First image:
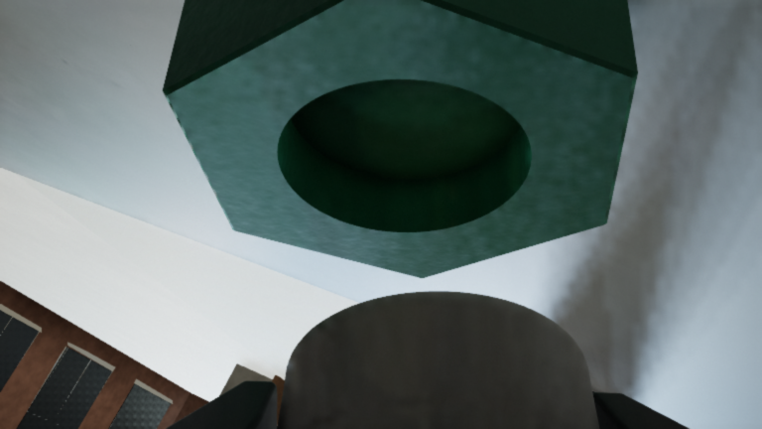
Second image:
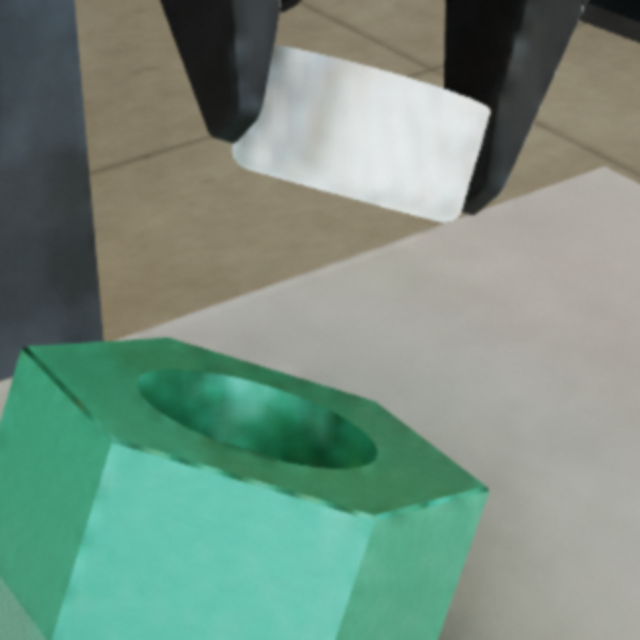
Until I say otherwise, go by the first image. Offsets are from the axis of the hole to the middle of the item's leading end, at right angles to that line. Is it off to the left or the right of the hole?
right

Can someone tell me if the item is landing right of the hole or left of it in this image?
It's landing right of it.

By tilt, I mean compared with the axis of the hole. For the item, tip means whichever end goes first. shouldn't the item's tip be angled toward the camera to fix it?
yes

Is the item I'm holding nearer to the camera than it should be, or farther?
It's nearer than it should be.

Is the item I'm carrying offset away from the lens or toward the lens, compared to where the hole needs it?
It's offset toward the lens.
